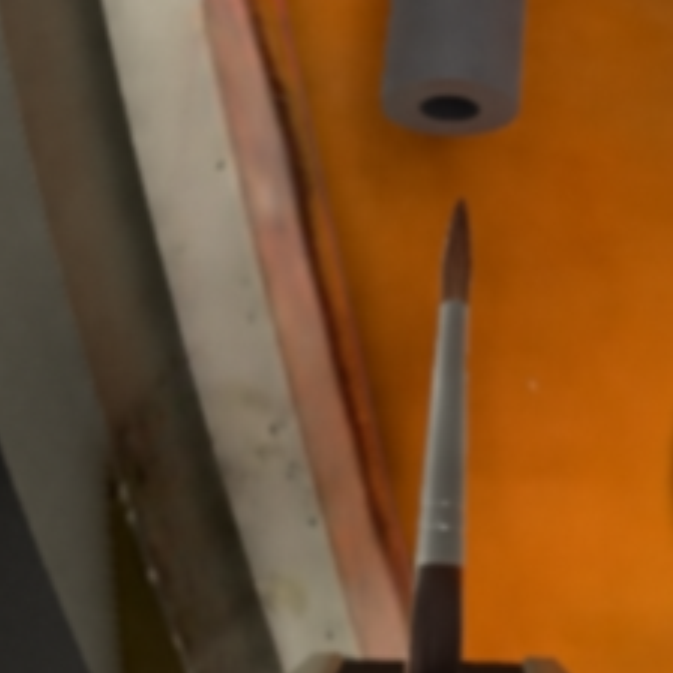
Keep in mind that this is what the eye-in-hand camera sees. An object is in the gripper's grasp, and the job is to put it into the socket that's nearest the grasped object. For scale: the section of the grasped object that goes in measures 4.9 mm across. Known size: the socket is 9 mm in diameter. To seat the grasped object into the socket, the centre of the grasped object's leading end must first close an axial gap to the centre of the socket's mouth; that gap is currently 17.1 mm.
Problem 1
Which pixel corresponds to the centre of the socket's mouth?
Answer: (449, 108)
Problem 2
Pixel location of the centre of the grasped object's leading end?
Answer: (461, 198)
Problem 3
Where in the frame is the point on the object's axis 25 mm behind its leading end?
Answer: (451, 348)
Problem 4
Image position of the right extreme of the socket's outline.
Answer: (480, 110)
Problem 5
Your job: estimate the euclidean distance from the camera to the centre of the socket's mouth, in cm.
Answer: 13.8 cm
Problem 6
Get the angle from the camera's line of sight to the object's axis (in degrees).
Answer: 55
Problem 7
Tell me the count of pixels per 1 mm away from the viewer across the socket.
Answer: 2.9
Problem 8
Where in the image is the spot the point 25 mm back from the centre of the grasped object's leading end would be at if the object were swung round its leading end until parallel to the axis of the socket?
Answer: (451, 361)
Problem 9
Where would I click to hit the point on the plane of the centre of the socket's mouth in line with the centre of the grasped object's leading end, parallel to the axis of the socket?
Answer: (468, 98)
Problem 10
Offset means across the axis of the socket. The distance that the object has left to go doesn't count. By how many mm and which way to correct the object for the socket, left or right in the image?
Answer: 2.6 mm left
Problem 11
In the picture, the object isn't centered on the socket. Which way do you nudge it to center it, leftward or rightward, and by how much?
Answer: Leftward, 2.6 mm
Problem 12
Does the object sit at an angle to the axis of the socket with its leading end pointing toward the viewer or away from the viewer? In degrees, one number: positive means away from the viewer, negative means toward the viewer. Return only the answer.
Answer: 13
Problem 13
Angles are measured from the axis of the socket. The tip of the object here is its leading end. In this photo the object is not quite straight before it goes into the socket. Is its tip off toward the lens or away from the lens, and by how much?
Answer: Away from the lens, 13°
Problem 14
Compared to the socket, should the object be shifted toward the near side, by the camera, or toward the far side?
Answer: Toward the far side, 3.7 mm.
